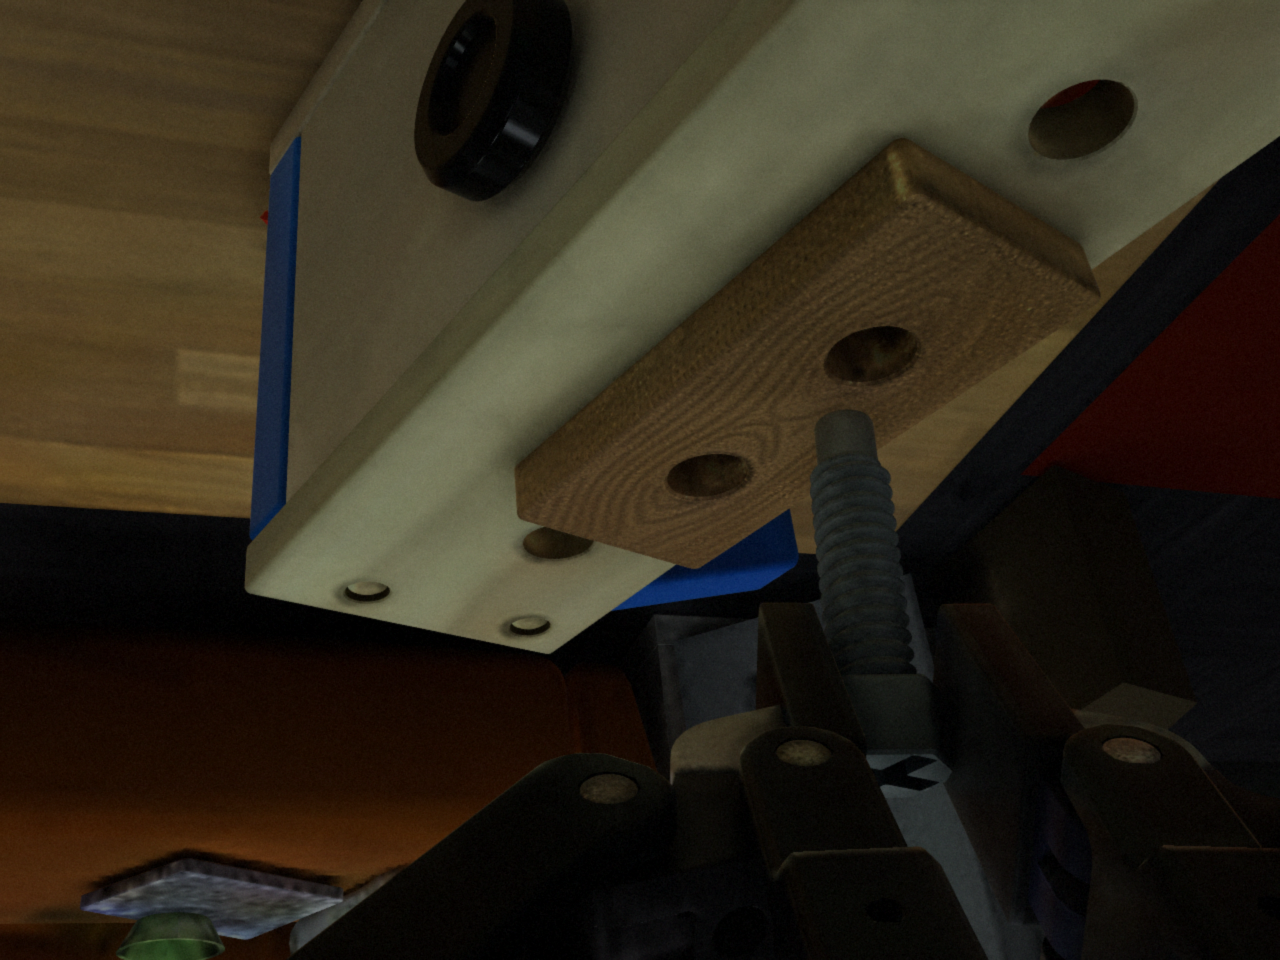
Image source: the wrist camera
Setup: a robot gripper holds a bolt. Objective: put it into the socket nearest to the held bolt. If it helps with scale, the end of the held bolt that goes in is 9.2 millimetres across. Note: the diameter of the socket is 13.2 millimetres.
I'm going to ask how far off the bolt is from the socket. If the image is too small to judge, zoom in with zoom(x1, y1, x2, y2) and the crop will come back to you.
zoom(650, 240, 1100, 690)
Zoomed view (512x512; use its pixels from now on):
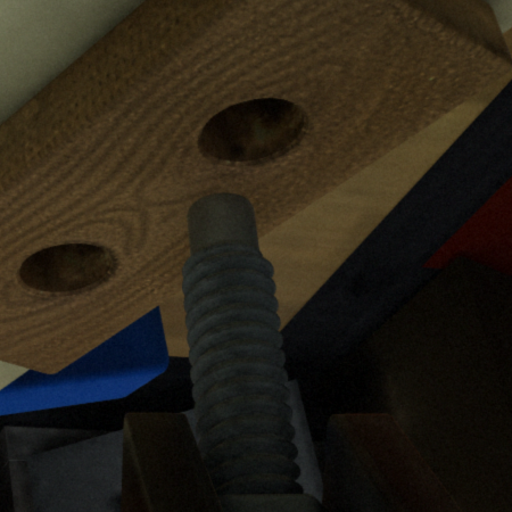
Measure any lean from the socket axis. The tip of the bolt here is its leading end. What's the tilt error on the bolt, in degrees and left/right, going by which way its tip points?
5° right
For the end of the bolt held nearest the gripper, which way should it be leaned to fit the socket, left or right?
right
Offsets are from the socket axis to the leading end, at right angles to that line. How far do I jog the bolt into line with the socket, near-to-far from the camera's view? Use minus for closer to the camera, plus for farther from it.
-3 mm
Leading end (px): (219, 209)
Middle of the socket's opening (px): (253, 133)
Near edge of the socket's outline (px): (246, 103)
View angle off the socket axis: 55°
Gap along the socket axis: 8 mm
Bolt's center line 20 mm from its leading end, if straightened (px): (251, 347)
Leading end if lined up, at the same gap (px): (265, 183)
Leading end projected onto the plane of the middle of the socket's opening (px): (208, 159)
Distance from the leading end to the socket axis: 7 mm
